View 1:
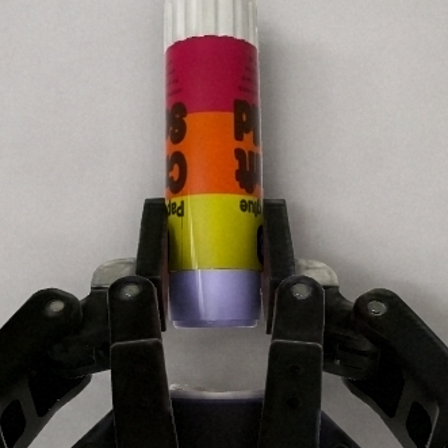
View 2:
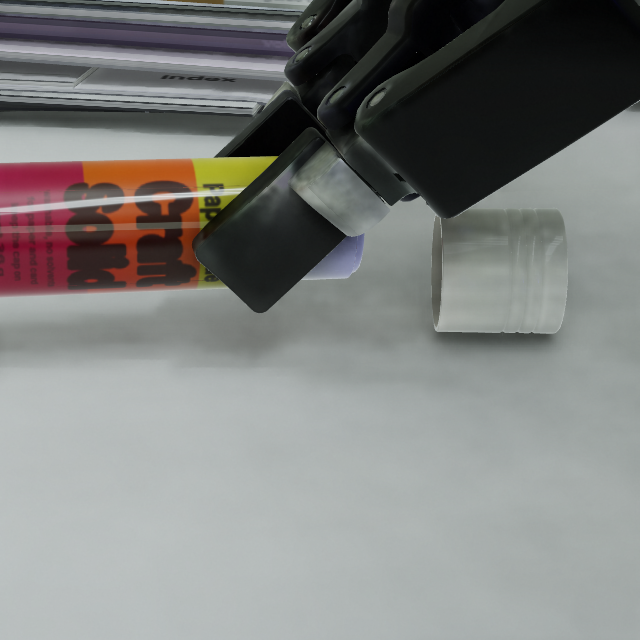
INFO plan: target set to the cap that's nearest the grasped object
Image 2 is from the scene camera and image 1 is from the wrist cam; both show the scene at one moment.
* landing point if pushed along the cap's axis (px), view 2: (440, 219)
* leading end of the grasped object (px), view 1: (215, 327)
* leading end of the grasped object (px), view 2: (353, 219)
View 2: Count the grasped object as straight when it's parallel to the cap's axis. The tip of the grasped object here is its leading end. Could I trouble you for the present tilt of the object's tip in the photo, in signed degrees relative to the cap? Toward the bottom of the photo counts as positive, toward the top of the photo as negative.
-2°
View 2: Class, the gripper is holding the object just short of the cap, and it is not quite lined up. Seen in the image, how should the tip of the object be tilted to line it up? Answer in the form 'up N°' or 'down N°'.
down 2°
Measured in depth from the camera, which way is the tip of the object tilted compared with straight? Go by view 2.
Away from the camera
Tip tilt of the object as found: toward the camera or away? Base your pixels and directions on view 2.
As found, the tip is tilted 11° away from the camera.
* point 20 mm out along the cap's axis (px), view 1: (227, 329)
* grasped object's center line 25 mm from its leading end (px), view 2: (244, 222)
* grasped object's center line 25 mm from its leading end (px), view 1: (214, 242)
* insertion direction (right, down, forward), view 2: [1.00, 0.01, 0.01]
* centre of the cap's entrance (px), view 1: (216, 392)
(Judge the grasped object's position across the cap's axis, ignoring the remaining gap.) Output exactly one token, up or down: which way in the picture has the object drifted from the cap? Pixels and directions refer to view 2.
up
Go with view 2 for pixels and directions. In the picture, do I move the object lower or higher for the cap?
Move it lower in the picture.
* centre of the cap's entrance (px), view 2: (436, 269)
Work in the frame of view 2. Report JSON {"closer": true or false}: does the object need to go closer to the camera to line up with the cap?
{"closer": false}
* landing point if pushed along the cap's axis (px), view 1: (203, 393)
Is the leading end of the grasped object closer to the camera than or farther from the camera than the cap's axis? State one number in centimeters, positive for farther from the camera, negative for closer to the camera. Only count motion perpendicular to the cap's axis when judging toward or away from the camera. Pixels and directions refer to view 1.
-1.37
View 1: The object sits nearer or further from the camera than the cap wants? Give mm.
Nearer, 13.7 mm.
